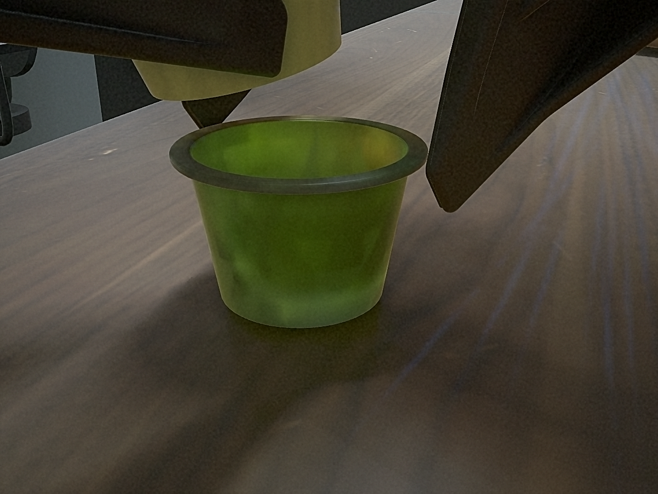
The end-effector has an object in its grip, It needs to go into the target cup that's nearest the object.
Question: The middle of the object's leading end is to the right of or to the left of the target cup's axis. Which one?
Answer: Left
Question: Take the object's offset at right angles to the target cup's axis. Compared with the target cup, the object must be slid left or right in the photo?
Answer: Right
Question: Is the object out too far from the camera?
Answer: Yes
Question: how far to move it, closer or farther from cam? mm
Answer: closer, 5 mm
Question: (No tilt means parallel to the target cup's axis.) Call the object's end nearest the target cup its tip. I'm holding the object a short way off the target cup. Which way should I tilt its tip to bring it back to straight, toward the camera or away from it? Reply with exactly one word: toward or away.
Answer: toward
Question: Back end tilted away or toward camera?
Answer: toward
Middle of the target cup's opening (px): (299, 144)
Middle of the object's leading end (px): (246, 65)
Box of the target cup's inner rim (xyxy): [191, 118, 407, 177]
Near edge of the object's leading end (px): (245, 91)
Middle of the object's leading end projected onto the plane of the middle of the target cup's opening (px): (249, 139)
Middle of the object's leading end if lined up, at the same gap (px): (298, 68)
